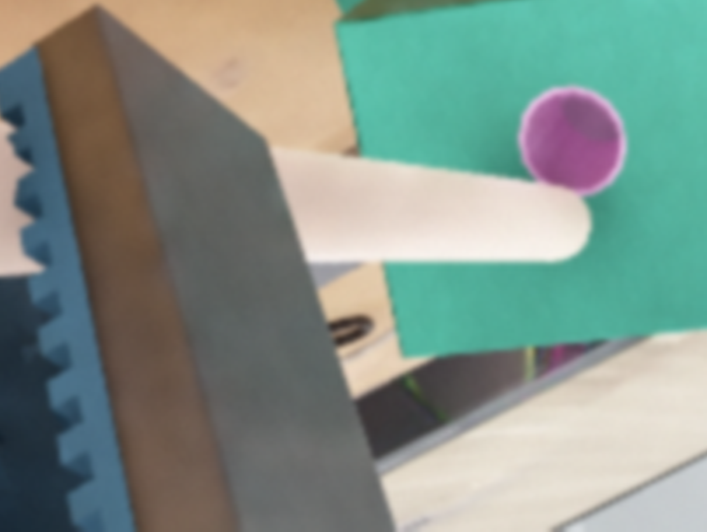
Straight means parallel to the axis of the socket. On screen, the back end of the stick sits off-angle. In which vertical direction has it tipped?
Up
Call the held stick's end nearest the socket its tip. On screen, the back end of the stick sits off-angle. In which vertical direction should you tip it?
Down
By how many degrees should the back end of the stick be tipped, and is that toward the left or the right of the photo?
3°, toward the right.
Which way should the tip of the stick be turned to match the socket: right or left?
Left
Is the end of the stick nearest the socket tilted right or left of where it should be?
right
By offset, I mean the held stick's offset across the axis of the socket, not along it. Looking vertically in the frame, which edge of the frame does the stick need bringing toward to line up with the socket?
The top edge
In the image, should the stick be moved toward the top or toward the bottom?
Top
